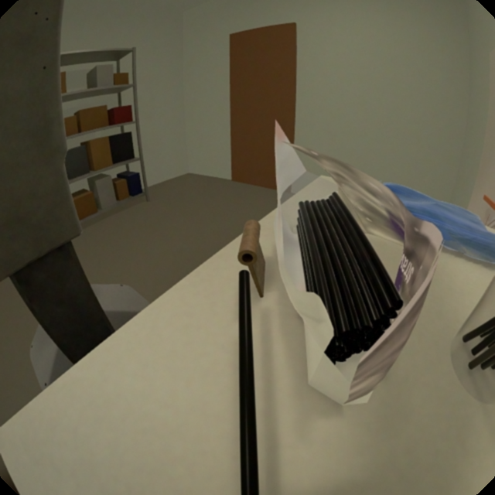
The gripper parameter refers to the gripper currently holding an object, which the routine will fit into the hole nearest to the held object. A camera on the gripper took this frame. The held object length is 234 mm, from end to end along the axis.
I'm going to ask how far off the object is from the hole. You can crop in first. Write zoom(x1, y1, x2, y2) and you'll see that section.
zoom(190, 220, 290, 320)
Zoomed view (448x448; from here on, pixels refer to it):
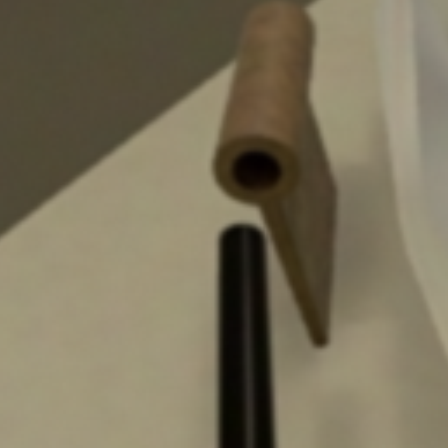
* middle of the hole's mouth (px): (256, 171)
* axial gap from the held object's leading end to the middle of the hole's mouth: 24.1 mm
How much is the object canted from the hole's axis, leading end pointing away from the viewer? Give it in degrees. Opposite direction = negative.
-4
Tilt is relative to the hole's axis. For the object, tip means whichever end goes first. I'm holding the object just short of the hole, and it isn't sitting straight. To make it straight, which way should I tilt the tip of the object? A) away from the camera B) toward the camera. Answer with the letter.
A
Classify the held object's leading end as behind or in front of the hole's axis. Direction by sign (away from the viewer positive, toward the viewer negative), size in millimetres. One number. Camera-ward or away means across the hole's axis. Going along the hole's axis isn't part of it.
-1.8
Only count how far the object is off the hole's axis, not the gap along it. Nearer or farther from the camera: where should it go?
farther
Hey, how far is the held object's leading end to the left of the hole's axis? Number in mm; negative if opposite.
0.4
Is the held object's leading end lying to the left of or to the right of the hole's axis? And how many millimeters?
left, 0.4 mm
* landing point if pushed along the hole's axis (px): (255, 163)
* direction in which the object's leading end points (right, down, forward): [-0.03, -0.61, 0.79]
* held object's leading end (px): (242, 240)
